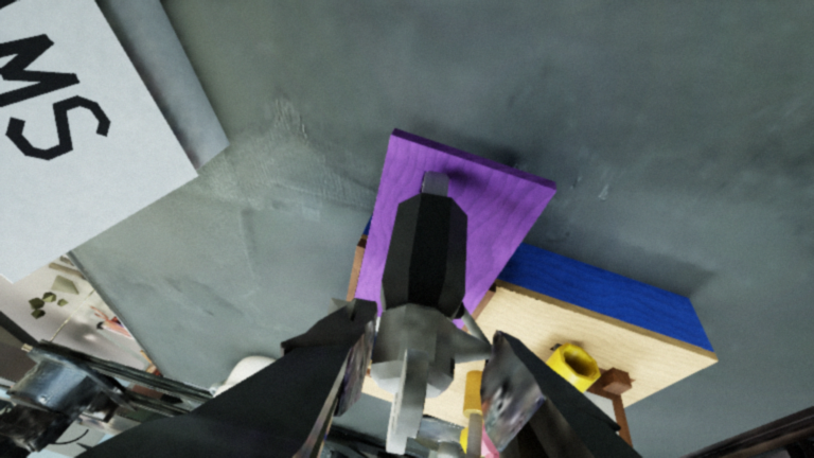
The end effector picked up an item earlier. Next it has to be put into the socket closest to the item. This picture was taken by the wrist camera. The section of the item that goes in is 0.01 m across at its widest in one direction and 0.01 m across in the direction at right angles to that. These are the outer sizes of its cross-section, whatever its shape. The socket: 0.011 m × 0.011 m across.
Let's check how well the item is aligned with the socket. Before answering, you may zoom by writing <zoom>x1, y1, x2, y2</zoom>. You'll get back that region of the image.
<zoom>370, 100, 500, 230</zoom>
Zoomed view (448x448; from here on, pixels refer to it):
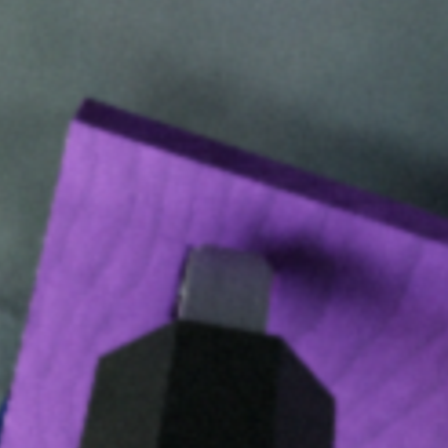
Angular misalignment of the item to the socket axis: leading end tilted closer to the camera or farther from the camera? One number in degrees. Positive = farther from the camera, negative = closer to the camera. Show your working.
If it were straight, the item would be seen about 34° from end-on
It's seen about 40° from end-on
Its back end leans 40 - 34 = 6° farther from the camera, so its leading end points closer to the camera
Answer: -6
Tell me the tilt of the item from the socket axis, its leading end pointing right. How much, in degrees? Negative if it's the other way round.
-6
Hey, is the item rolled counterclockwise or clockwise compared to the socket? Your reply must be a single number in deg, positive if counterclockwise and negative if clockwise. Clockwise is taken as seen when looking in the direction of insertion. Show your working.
Across its leading end, its midline runs from (195, 263) to (259, 274)
Matched to the socket, that would run from (196, 260) to (258, 277)
So it's rolled about 6° counterclockwise
Answer: 6
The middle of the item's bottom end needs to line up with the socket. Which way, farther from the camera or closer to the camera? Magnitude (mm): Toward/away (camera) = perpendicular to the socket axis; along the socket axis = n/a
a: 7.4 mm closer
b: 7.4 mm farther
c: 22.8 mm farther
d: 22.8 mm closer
b
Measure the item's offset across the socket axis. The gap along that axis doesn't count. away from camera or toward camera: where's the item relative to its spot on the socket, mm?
toward camera, 7.4 mm
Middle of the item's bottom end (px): (227, 269)
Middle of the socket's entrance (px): (220, 299)
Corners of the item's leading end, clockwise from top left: (200, 238), (265, 249), (253, 298), (190, 287)
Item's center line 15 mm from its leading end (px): (216, 352)
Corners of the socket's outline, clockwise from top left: (190, 249), (277, 278), (249, 346), (167, 318)
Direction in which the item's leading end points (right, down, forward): [0.14, -0.75, 0.65]
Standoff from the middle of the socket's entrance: 3.9 mm
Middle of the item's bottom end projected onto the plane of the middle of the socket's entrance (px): (232, 252)
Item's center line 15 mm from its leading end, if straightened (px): (206, 339)
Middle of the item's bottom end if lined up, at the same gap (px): (215, 315)
